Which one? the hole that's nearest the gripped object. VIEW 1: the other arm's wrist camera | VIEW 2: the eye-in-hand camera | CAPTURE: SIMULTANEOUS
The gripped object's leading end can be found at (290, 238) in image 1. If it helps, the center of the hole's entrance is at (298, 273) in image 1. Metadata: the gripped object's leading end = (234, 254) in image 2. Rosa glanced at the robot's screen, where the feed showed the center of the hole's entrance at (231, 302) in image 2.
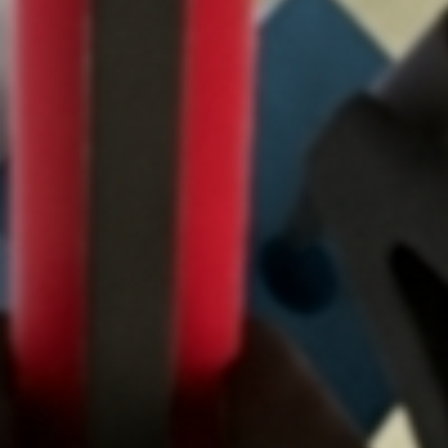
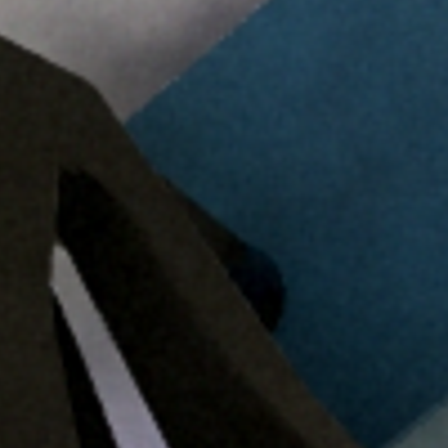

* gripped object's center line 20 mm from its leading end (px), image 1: (356, 170)
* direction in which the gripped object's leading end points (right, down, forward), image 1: [-0.33, 0.56, 0.76]
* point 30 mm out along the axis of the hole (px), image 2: (39, 204)
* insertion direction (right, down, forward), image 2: [0.50, 0.43, 0.76]
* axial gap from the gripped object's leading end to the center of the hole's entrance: 0 mm
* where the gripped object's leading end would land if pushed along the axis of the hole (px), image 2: (236, 255)
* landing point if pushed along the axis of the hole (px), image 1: (289, 239)
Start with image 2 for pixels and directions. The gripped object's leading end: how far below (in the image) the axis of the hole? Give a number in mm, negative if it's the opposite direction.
-4
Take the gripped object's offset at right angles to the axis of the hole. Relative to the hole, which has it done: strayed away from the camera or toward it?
away
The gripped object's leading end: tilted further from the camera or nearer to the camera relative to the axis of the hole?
nearer
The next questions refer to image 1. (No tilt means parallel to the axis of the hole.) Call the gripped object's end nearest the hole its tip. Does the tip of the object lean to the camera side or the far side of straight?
It leans to the far side, by 11°.
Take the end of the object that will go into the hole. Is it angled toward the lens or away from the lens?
Away from the lens
